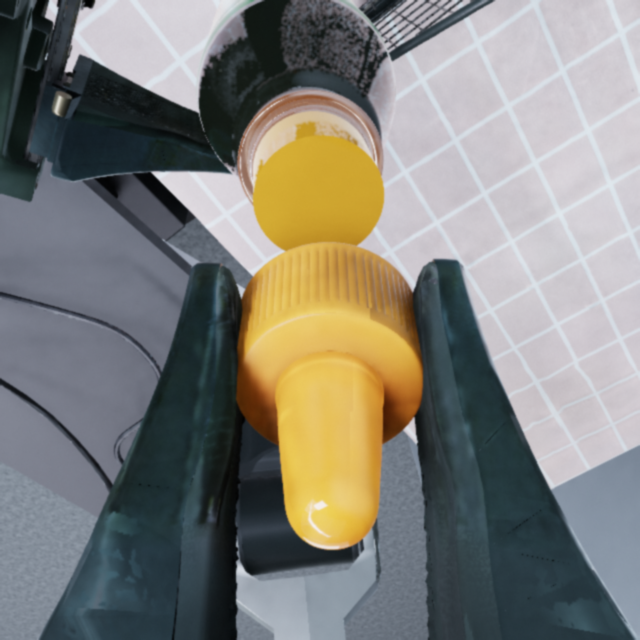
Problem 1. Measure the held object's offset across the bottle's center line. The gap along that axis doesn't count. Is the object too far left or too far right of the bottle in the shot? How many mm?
Left, 2.5 mm
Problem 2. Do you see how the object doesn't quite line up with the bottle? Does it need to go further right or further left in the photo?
It needs to go further right.
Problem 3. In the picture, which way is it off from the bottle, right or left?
left
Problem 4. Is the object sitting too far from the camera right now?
Yes
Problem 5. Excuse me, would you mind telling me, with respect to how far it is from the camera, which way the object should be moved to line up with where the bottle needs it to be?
Nearer the camera
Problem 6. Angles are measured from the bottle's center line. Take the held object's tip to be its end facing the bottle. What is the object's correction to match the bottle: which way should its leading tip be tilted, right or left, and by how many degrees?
Left, 5 degrees
